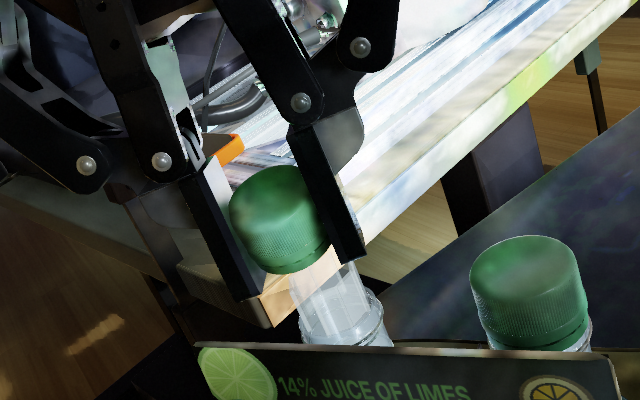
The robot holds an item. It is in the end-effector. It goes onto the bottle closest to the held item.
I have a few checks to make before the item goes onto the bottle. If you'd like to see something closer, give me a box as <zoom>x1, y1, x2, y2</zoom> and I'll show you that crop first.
<zoom>190, 110, 400, 320</zoom>
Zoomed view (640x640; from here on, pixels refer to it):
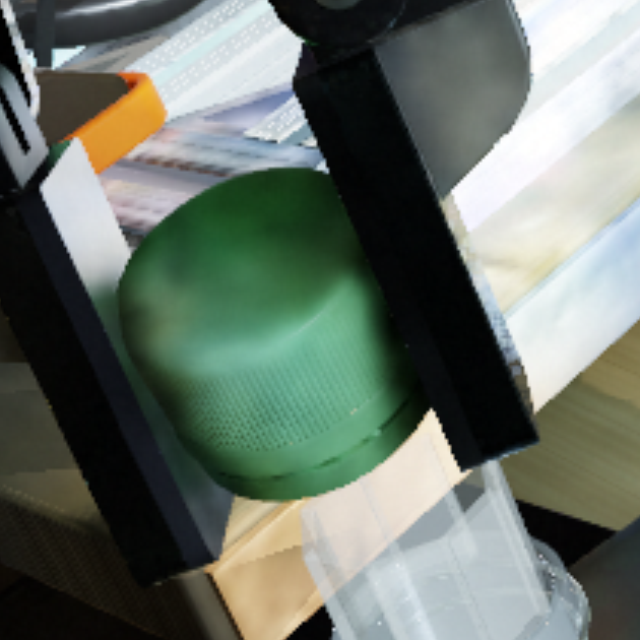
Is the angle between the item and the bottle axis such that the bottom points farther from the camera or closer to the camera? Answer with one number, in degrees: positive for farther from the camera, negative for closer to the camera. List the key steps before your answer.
If it were straight, the item would be seen about 61° from end-on
It's seen about 48° from end-on
Its back end leans 61 - 48 = 13° closer to the camera, so its bottom points farther from the camera
Answer: 13
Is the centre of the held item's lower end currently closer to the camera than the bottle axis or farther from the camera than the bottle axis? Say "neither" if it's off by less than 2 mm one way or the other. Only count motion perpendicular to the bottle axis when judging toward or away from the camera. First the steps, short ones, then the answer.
Bottom at [317, 397], bottle at [398, 499]
Gap along the axis ≈ 10.3 mm
Pushed straight on, it lands at [355, 483]
Its miss has a component of 32.4 px farther from the camera
Scale that way ≈ 5.64 px/mm
Offset = 32.4 / 5.64 = 5.7 mm
Answer: farther
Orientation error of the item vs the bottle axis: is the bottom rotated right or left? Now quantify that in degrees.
5 degrees right
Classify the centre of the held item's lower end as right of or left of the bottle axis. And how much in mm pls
3.0 mm left
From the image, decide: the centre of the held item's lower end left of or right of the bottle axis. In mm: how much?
3.0 mm left
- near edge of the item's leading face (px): [356, 482]
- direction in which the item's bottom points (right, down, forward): [0.35, 0.68, 0.64]
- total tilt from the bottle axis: 13 degrees
